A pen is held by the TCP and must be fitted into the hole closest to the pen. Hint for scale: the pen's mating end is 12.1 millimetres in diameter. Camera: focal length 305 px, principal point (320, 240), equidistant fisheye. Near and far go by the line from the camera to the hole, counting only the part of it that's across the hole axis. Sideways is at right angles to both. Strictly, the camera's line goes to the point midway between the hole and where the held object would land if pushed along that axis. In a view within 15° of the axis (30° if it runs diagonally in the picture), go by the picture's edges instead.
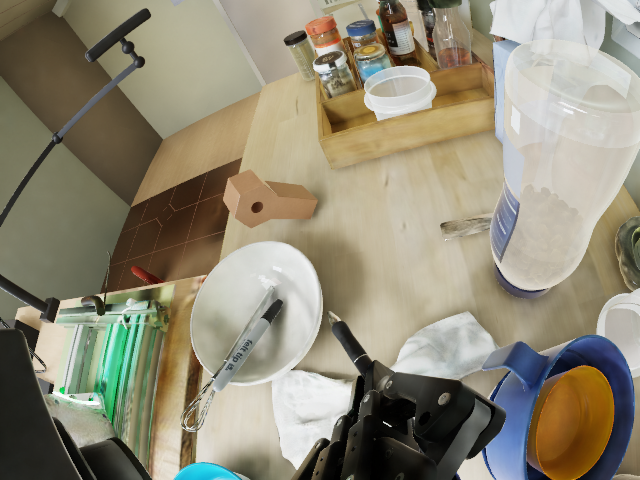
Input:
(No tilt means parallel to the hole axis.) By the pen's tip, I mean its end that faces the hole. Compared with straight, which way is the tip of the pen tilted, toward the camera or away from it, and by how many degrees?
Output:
Away from the camera, 5°
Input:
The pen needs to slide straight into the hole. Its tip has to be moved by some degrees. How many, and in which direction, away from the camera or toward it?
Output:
5 degrees, toward the camera.
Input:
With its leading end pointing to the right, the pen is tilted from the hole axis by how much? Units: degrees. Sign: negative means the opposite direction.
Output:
4
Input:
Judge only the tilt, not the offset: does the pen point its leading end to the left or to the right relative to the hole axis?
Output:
right
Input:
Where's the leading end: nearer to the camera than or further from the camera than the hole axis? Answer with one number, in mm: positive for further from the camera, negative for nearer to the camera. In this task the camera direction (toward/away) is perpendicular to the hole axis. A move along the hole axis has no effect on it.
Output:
2.1
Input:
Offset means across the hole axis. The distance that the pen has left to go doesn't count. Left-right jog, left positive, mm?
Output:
-6.9 mm
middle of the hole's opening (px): (257, 207)
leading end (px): (328, 312)
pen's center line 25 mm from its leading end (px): (345, 336)
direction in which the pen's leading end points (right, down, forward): [-0.45, -0.56, 0.70]
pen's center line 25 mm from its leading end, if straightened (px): (347, 336)
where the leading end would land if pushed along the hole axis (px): (253, 212)
